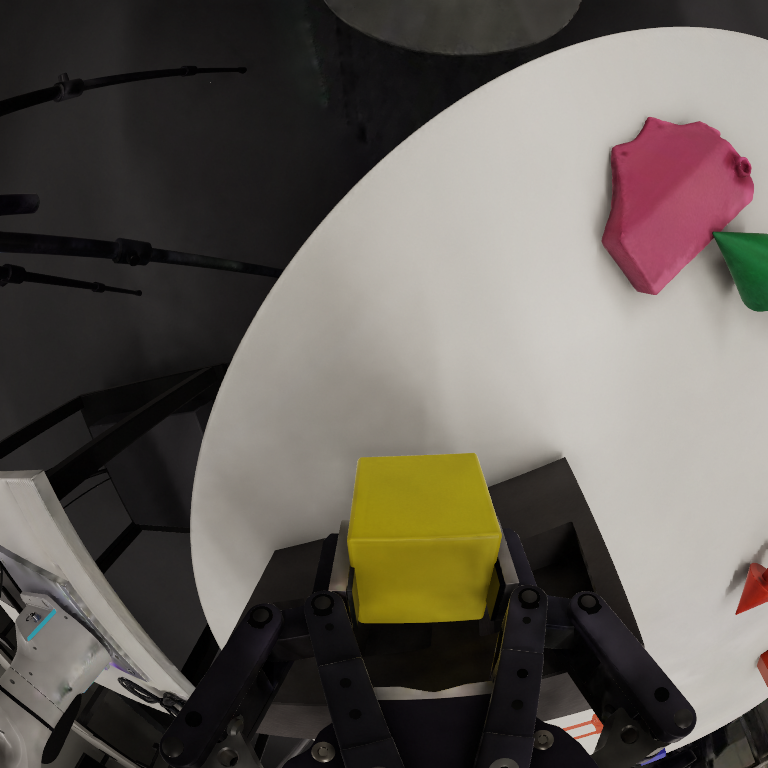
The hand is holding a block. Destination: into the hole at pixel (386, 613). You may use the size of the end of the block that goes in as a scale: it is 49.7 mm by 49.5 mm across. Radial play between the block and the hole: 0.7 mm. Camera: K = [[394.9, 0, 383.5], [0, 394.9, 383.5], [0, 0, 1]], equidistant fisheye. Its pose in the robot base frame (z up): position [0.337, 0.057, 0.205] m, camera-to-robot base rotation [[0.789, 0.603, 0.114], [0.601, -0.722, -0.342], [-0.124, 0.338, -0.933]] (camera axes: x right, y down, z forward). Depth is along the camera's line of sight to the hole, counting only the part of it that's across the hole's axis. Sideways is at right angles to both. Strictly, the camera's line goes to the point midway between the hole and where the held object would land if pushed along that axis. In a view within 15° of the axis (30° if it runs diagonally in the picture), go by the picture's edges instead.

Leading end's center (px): [418, 578]
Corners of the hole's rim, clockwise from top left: [352, 585], [436, 565], [430, 647], [331, 659]
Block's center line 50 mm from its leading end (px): [421, 491]
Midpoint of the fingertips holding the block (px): [419, 530]
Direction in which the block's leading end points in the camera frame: [0.04, 0.92, 0.39]
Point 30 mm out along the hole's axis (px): [356, 576]
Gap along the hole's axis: 22 mm
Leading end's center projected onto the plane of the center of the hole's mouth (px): [438, 606]
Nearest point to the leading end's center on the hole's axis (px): [365, 587]
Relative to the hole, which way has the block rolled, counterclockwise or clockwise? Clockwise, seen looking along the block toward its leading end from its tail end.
Counterclockwise
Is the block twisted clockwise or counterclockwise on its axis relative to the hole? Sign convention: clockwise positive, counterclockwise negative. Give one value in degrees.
-6
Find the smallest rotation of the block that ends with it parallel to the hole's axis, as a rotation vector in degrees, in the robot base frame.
[-1, -3, 26]
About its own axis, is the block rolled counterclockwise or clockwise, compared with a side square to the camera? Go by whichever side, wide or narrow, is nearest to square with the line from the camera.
Counterclockwise
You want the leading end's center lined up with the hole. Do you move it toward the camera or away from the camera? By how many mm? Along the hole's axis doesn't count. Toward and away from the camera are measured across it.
Away, 17 mm
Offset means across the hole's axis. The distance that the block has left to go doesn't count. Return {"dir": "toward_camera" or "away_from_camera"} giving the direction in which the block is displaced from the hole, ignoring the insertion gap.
{"dir": "toward_camera"}
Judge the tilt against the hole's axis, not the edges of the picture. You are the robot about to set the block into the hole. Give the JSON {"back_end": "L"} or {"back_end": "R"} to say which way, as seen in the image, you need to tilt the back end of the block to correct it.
{"back_end": "L"}
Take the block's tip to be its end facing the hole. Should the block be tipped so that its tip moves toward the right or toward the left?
Its tip should move toward the right.
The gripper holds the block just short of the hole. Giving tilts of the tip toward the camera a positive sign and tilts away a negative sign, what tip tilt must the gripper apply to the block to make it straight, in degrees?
+17°
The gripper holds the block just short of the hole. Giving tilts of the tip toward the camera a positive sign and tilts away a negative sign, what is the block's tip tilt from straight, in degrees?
-17°
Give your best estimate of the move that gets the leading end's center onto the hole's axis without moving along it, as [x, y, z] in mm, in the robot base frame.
[-11.8, -24.8, -2.9]
